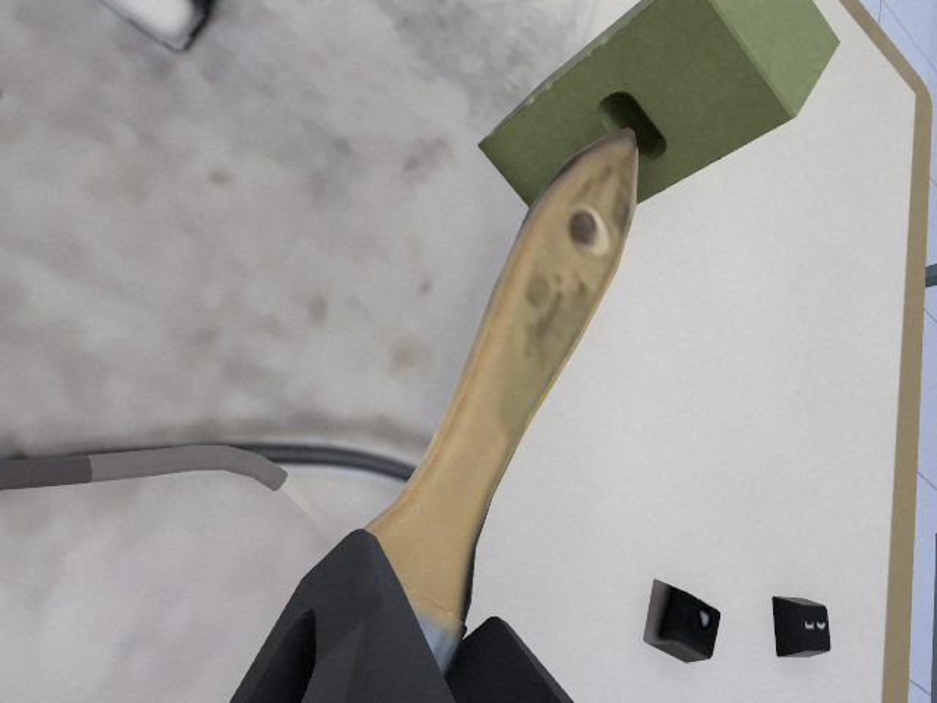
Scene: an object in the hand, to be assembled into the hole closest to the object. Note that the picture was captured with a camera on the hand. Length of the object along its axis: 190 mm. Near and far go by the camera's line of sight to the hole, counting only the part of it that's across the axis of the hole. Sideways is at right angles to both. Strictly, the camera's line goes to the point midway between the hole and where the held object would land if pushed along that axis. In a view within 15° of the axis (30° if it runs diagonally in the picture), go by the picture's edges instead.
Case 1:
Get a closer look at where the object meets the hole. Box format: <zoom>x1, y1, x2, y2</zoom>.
<zoom>400, 0, 720, 320</zoom>
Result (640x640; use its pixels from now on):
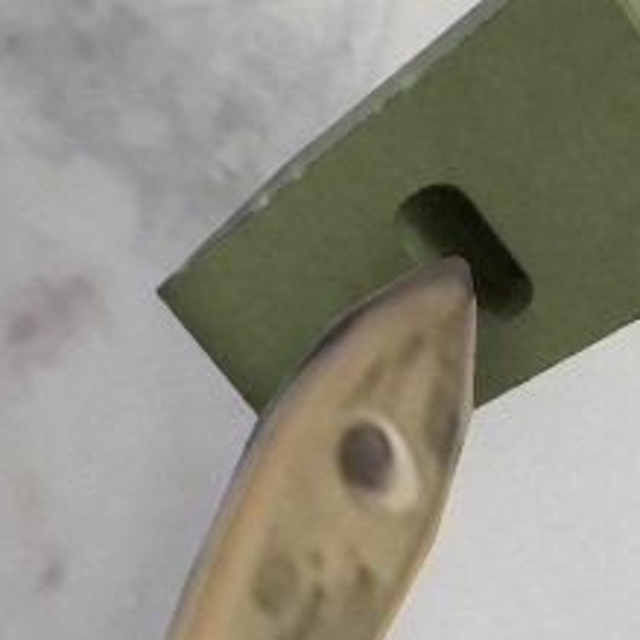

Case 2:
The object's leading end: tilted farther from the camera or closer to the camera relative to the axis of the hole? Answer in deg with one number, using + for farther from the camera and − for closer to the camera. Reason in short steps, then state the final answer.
Leading end at (452, 267)
30 mm back along its center line: (364, 455)
If it were straight, that would be at (336, 408)
The difference has a component of 22.3 px farther from the camera
At about 7.21 px/mm, that's 22.3 / 7.21 = 3.1 mm
Its back end leans asin(3.1 / 30) = 6° that way, so its leading end points closer to the camera
=> -6

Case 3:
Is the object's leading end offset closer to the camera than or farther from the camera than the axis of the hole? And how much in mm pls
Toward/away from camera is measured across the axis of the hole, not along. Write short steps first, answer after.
Leading end at (452, 267), hole at (461, 258)
Gap along the axis ≈ 3.1 mm
Pushed straight in, it lands at (463, 254)
Its miss has a component of 3.7 px closer to the camera
Scale that way ≈ 7.44 px/mm
Offset = 3.7 / 7.44 = 0.5 mm
=> 0.5 mm closer

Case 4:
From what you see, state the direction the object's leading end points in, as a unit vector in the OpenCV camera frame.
[0.40, -0.78, 0.47]

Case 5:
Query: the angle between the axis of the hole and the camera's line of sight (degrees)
36

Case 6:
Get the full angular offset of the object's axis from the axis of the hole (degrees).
12
